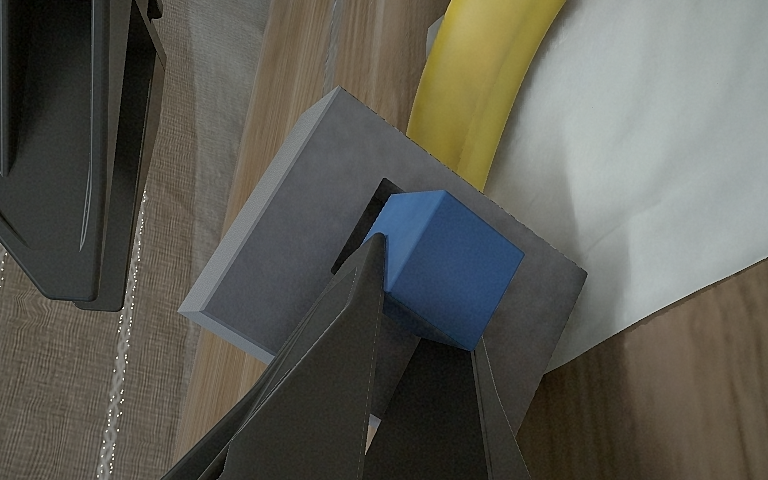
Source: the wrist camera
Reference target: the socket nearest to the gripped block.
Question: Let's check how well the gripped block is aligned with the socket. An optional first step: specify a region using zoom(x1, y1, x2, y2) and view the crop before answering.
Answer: zoom(240, 20, 590, 370)
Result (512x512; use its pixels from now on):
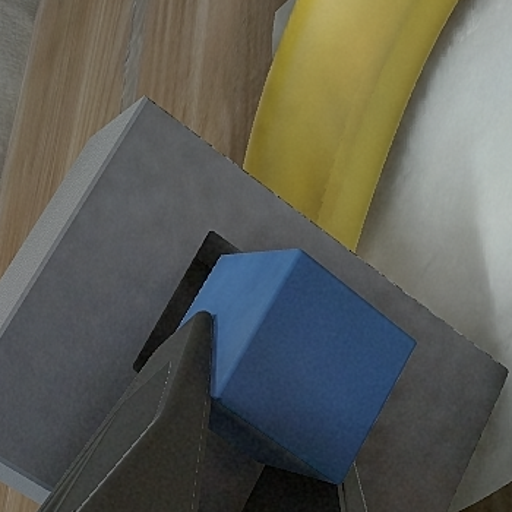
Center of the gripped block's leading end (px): [240, 359]
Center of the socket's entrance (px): [236, 342]
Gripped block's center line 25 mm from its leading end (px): [319, 368]
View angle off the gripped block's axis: 28°
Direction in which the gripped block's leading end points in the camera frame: [-0.44, -0.02, 0.90]
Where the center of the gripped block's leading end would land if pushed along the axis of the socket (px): [234, 360]
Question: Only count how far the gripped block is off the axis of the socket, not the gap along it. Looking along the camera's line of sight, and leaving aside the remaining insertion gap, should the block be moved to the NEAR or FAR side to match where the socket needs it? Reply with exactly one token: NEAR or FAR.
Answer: FAR
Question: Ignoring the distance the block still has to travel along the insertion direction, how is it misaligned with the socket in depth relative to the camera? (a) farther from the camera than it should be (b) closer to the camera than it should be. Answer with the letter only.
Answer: b
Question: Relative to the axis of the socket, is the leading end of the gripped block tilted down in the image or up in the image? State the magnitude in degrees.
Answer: Up, 6°
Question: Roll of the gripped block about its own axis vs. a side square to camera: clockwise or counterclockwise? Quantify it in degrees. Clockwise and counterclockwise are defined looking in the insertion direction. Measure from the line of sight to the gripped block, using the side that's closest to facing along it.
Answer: Clockwise, 27°
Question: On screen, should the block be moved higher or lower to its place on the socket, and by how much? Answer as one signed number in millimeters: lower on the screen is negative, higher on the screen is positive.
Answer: +3 mm
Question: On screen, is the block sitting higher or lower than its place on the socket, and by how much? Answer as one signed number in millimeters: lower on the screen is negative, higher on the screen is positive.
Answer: -3 mm
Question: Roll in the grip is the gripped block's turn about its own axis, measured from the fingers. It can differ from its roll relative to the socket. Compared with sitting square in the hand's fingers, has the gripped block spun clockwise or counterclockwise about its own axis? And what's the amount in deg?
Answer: Clockwise, 1°
